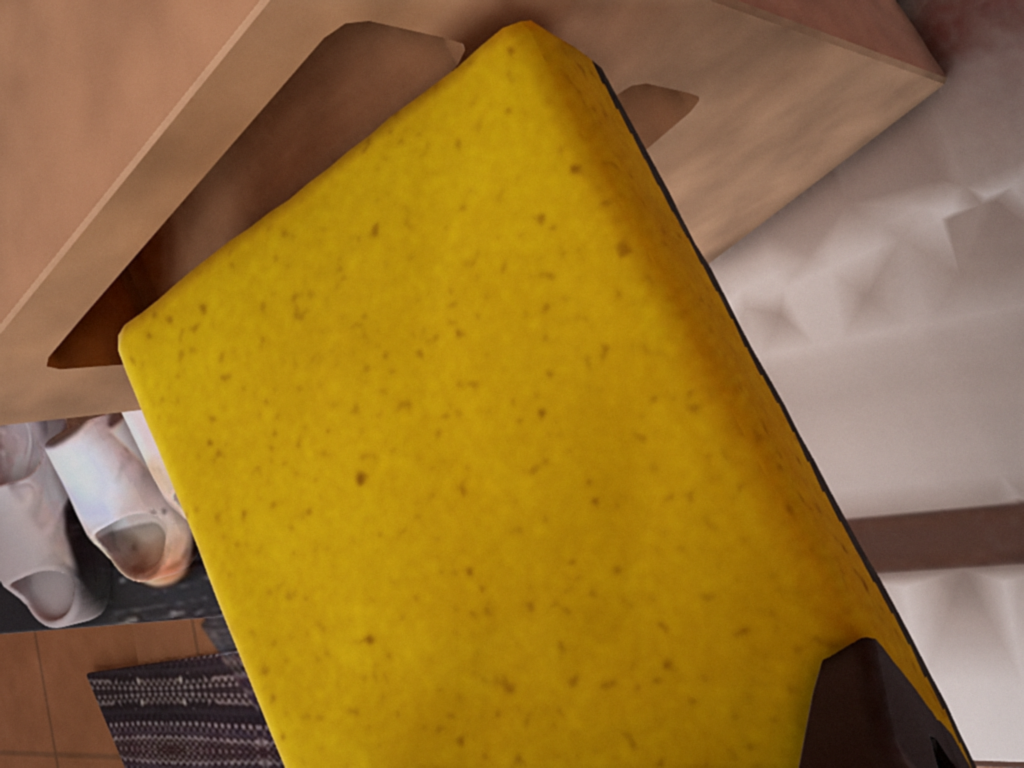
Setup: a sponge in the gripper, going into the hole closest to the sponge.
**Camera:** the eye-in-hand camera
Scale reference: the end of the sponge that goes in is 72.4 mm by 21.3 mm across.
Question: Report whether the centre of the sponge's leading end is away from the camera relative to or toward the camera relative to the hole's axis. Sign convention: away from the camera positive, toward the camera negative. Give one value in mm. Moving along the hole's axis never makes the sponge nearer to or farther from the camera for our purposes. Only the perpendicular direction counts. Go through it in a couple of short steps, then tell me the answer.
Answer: Leading end at (338, 193), hole at (240, 219)
Gap along the axis ≈ 3.5 mm
Pushed straight in, it lands at (327, 171)
Its miss has a component of 7.6 px toward the camera
Scale that way ≈ 3.61 px/mm
Offset = 7.6 / 3.61 = 2.1 mm
Final answer: -2.1

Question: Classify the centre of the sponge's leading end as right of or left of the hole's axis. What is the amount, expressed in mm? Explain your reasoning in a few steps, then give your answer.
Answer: Leading end at (338, 193), hole at (240, 219)
Gap along the axis ≈ 3.5 mm
Pushed straight in, it lands at (327, 171)
Its miss has a component of 99.5 px right
Scale that way ≈ 7.72 px/mm
Offset = 99.5 / 7.72 = 12.9 mm
Final answer: right, 12.9 mm

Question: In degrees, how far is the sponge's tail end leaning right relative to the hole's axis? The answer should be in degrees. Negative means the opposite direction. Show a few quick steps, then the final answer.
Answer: Leading end at (338, 193)
50 mm back along its center line: (503, 542)
If it were straight, that would be at (511, 537)
The difference has a component of 9.1 px left
At about 8.42 px/mm, that's 9.1 / 8.42 = 1.1 mm
Its tail end leans asin(1.1 / 50) = 1° that way, so its leading end points right
Final answer: -1

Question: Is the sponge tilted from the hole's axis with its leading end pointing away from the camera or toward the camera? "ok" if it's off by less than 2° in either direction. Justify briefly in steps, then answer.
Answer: Leading end at (338, 193)
50 mm back along its center line: (503, 542)
If it were straight, that would be at (511, 537)
The difference has a component of 1.1 px away from the camera
At about 1.32 px/mm, that's 1.1 / 1.32 = 0.8 mm
Its tail end leans asin(0.8 / 50) = 1° that way, so its leading end points toward the camera
Final answer: ok

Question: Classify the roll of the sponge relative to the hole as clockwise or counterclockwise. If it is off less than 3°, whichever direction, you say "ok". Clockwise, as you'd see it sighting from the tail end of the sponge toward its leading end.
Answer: clockwise

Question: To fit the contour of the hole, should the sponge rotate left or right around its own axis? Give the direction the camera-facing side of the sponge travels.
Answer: left
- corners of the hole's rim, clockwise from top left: (343, 15), (477, 45), (169, 361), (35, 371)
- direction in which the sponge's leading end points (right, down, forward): [-0.43, -0.87, 0.24]
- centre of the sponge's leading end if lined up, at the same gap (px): (251, 241)
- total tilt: 2°
